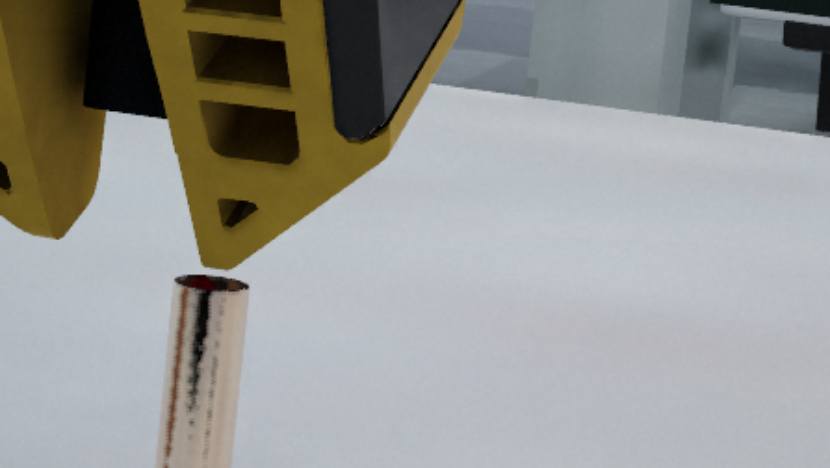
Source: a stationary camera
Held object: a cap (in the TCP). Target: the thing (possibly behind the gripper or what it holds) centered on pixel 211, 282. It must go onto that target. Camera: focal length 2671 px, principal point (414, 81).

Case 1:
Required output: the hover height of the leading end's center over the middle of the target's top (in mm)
20
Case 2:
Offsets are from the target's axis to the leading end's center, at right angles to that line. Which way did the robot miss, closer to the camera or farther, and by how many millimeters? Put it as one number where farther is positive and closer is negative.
+2 mm
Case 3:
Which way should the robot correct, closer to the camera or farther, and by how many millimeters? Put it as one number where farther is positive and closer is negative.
-2 mm
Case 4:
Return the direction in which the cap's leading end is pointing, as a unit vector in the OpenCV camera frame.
[-0.10, 0.99, 0.12]
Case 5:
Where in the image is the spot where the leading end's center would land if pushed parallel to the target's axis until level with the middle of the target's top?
(140, 272)
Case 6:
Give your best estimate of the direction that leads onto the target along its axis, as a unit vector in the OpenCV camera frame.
[-0.11, 0.99, 0.12]
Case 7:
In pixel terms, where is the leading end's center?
(156, 108)
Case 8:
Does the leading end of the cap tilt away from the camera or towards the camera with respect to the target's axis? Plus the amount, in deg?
0 degrees
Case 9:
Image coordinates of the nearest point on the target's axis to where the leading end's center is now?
(228, 117)
